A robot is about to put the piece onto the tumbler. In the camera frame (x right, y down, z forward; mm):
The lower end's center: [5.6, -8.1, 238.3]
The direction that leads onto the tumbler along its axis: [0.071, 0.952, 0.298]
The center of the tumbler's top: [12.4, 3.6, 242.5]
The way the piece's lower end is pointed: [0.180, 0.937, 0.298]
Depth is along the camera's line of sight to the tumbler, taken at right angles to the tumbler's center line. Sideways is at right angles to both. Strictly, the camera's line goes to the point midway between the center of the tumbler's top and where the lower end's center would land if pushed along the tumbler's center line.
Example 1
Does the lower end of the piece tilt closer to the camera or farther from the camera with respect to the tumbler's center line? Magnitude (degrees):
0 degrees
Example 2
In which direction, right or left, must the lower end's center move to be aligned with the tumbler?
Right
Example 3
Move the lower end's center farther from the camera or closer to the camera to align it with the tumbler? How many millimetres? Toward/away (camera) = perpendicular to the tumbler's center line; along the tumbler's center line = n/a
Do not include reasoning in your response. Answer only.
0.6 mm farther
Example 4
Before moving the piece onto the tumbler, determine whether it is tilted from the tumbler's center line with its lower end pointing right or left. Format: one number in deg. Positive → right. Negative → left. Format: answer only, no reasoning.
6
